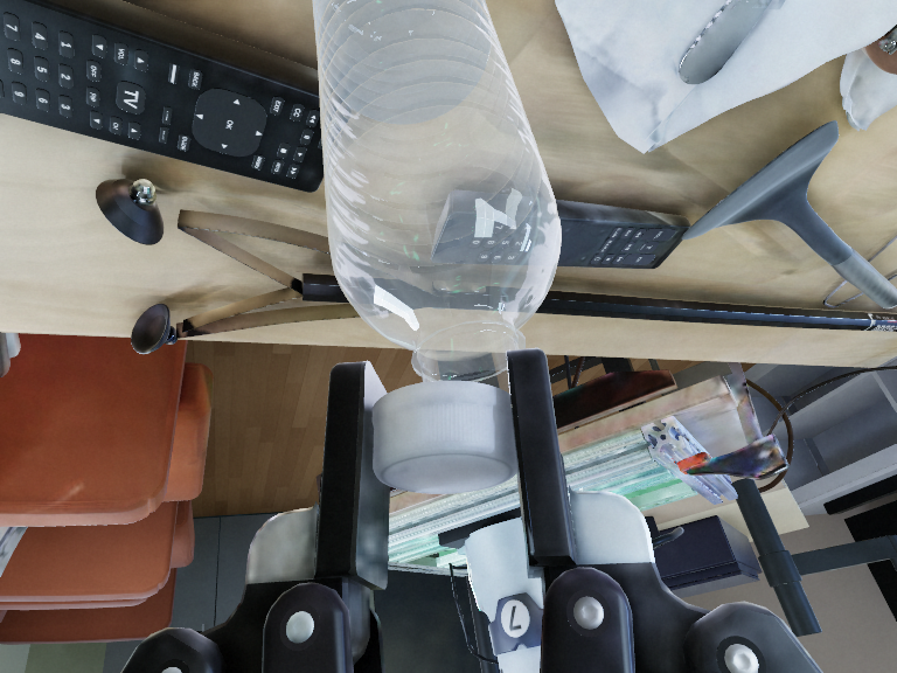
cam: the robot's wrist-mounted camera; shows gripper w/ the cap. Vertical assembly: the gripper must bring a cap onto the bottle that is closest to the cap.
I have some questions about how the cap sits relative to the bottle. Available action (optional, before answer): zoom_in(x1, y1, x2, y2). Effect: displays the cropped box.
zoom_in(200, 170, 550, 520)
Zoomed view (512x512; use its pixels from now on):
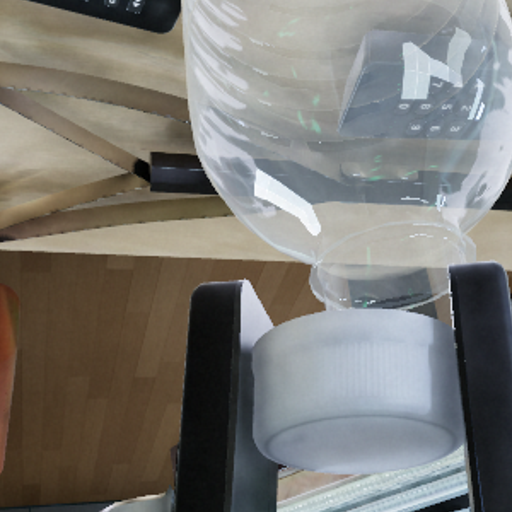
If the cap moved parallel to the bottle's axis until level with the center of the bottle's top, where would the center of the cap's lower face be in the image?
[337, 226]
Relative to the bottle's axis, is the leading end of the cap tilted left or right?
Right
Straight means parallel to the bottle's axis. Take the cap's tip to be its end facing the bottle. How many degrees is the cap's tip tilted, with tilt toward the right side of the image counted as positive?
7°
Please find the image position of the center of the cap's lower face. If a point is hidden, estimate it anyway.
[359, 355]
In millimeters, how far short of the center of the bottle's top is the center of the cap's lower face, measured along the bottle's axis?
20.5 mm
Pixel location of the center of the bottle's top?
[394, 276]
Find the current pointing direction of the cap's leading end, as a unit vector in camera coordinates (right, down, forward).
[-0.03, -0.86, 0.51]
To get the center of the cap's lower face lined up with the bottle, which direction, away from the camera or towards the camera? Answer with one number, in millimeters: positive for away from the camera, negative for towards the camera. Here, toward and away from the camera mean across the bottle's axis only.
17.8
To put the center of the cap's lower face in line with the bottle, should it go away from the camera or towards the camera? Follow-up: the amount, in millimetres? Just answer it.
Away, 17.8 mm
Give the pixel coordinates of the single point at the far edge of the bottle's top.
[399, 314]
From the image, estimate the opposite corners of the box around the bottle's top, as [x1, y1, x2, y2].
[310, 229, 477, 317]
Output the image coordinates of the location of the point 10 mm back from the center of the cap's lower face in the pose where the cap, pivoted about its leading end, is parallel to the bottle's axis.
[371, 428]
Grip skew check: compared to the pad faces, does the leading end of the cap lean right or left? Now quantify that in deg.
0°
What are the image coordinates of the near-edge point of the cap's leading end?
[346, 307]
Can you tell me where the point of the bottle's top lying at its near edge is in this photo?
[388, 231]
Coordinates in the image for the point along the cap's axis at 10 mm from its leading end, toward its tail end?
[361, 429]
